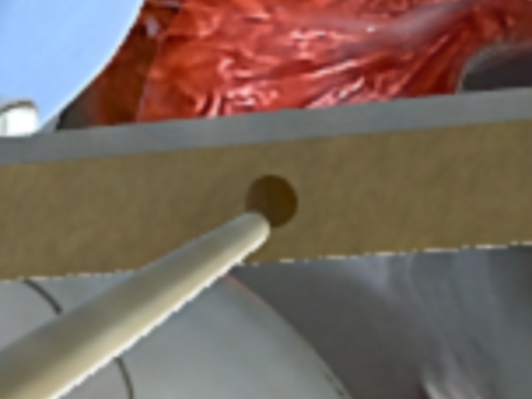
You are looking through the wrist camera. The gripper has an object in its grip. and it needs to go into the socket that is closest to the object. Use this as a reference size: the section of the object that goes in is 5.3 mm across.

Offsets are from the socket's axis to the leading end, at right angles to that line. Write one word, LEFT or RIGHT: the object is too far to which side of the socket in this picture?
RIGHT

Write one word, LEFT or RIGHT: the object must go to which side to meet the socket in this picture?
LEFT

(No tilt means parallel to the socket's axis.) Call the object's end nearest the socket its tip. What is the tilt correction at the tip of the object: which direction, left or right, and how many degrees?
Left, 3°
